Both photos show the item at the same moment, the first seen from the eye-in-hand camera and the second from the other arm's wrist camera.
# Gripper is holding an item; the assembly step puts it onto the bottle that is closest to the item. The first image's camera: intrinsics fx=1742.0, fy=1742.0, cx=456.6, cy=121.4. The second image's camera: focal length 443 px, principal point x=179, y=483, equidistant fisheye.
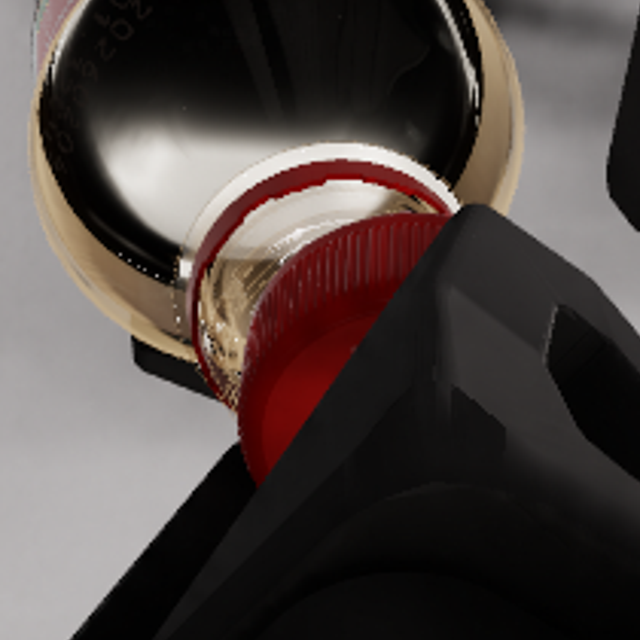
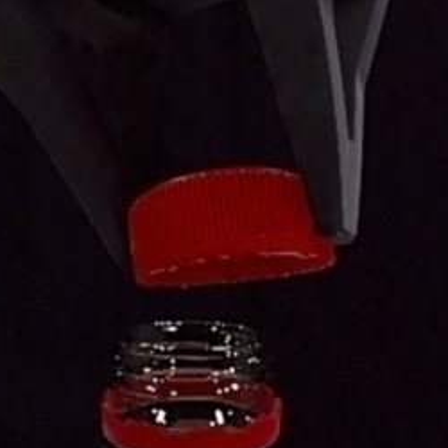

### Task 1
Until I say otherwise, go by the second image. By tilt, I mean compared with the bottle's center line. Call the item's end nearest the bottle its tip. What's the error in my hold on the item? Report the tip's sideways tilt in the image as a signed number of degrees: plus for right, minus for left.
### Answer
8°
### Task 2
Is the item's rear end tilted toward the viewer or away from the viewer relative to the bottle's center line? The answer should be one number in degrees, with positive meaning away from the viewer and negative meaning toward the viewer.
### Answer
+9
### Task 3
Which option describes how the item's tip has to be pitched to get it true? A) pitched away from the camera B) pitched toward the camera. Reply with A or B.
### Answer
A
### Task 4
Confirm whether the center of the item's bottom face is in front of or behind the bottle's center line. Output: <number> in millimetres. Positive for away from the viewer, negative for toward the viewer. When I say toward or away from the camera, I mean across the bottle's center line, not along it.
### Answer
-2
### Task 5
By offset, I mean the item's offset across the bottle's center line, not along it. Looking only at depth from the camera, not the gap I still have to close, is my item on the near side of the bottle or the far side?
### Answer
It's on the near side.
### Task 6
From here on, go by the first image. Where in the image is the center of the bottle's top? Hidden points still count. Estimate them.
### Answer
x=357, y=365
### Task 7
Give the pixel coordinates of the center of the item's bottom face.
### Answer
x=414, y=354
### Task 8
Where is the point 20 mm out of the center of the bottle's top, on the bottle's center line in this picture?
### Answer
x=394, y=477
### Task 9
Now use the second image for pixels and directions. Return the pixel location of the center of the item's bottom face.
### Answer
x=236, y=273
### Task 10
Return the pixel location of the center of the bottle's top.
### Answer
x=192, y=331
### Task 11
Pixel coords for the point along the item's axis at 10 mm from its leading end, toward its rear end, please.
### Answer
x=227, y=211
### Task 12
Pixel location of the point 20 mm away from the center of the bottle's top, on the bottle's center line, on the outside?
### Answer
x=193, y=208
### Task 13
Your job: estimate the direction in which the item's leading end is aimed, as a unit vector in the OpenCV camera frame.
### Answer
[0.13, 0.94, 0.33]
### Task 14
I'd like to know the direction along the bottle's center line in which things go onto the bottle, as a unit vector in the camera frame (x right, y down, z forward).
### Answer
[0.00, 0.87, 0.49]
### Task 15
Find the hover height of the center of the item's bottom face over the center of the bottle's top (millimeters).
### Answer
10
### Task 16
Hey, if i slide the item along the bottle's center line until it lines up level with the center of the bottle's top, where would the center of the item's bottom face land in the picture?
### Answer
x=234, y=335
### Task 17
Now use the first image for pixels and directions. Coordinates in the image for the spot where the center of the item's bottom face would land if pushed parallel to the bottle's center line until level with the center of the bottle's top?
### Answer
x=394, y=306
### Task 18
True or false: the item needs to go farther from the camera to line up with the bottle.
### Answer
True
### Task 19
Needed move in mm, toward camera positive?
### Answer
-5 mm
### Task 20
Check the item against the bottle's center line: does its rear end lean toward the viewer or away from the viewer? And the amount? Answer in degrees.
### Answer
2° away
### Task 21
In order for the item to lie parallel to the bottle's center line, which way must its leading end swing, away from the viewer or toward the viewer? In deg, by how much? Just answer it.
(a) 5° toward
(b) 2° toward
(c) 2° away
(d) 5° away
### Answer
c
